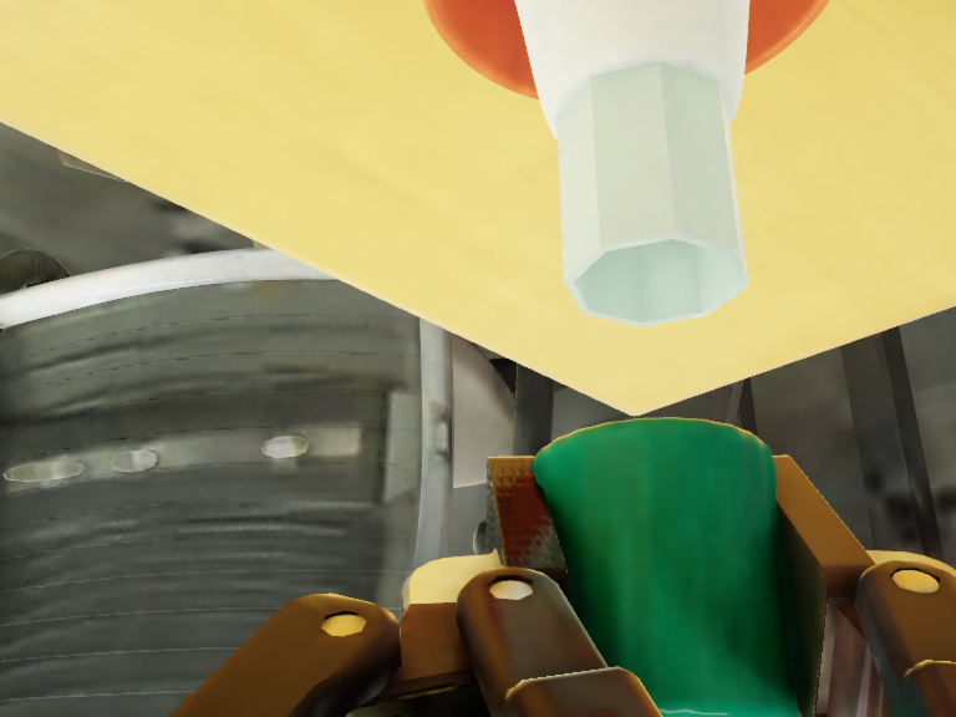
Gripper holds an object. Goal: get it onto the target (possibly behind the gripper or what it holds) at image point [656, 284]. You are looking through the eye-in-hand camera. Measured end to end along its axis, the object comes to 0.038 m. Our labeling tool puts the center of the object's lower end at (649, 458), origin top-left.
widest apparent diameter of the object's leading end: 243 px
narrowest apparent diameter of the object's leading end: 83 px
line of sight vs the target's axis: 60.6 degrees
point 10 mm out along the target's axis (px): (661, 341)
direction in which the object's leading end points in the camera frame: [0.00, -0.90, 0.43]
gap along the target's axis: 29.9 mm
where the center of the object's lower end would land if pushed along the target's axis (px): (634, 278)
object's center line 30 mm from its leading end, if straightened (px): (666, 671)

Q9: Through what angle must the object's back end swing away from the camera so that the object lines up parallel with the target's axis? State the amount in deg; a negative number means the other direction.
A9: -0.7

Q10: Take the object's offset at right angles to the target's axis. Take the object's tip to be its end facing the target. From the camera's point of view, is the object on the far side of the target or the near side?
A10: The near side
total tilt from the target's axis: 0.9 degrees
